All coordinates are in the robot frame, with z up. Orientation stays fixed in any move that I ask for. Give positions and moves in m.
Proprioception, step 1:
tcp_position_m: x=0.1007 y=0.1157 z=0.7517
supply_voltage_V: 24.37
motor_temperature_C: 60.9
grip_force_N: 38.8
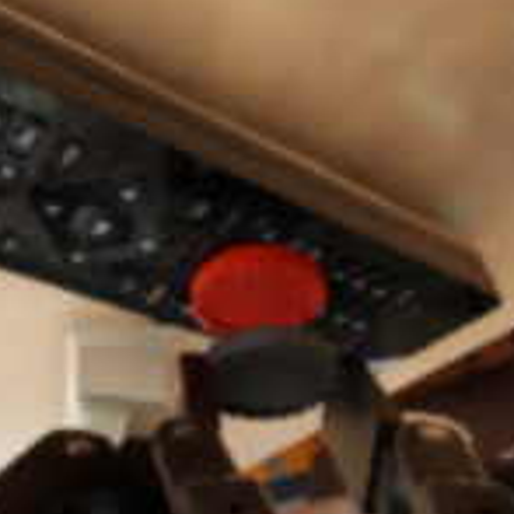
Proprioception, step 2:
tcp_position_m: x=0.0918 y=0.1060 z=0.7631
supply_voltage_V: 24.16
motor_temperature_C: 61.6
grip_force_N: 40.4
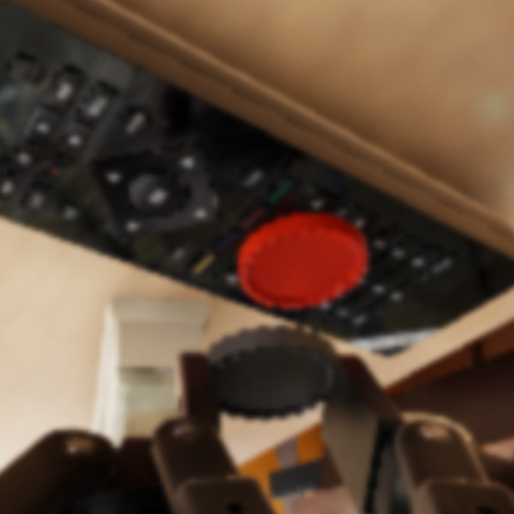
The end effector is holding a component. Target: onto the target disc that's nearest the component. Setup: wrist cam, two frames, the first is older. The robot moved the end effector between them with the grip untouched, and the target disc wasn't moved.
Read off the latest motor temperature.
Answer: 61.6 C

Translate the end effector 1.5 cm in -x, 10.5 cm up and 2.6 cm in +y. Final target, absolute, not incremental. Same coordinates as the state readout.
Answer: x=0.0768 y=0.1320 z=0.8681
